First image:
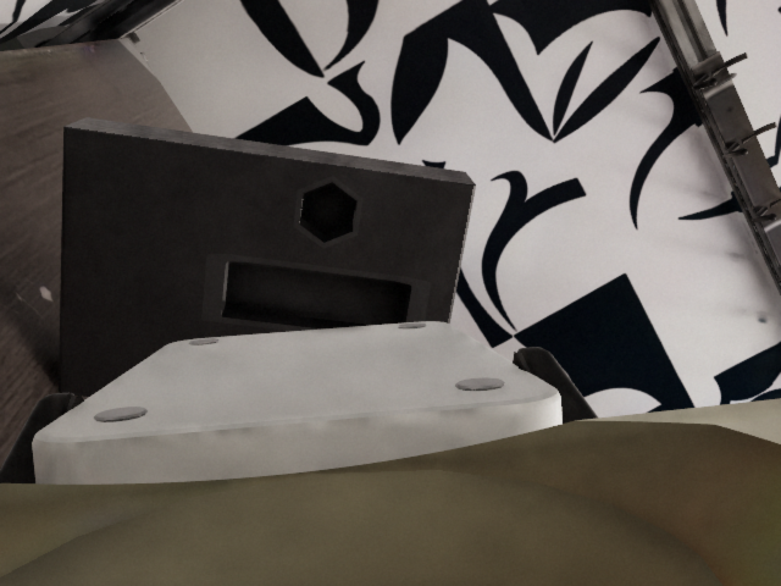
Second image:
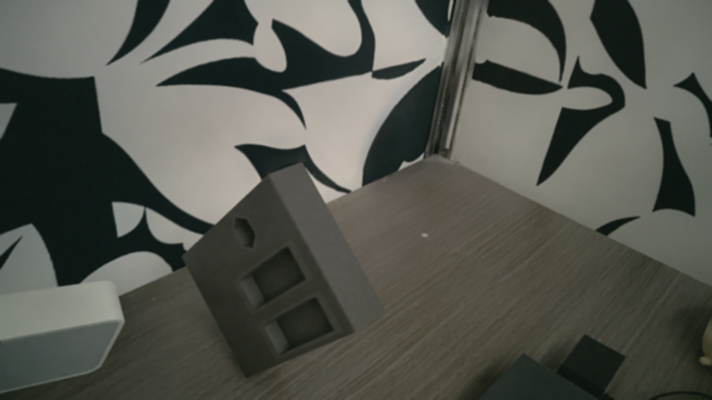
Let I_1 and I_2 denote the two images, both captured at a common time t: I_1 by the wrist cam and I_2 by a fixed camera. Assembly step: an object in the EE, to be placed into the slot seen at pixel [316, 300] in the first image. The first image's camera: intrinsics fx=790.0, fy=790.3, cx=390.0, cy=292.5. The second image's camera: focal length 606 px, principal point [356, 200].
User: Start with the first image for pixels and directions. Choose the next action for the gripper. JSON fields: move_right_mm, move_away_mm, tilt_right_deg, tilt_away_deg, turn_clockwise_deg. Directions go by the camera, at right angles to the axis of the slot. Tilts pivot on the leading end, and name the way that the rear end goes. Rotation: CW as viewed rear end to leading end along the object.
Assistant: {"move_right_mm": -0.7, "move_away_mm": 16.9, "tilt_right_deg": 0, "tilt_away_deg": 16, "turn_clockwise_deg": 11}
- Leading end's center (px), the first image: [312, 371]
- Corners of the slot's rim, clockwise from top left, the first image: [226, 259], [412, 283], [403, 338], [220, 316]
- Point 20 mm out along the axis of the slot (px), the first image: [314, 319]
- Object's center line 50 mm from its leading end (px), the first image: [311, 414]
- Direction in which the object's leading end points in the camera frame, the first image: [-0.09, -0.06, 0.99]
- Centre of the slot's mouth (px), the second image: [269, 279]
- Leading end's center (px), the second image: [108, 327]
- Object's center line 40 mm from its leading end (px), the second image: [22, 343]
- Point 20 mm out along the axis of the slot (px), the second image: [244, 292]
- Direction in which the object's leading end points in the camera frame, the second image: [0.78, -0.06, 0.62]
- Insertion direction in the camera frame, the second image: [0.67, -0.31, 0.68]
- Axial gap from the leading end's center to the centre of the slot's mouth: 100.0 mm
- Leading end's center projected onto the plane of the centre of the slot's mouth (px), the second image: [257, 256]
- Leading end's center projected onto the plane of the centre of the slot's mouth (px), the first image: [322, 257]
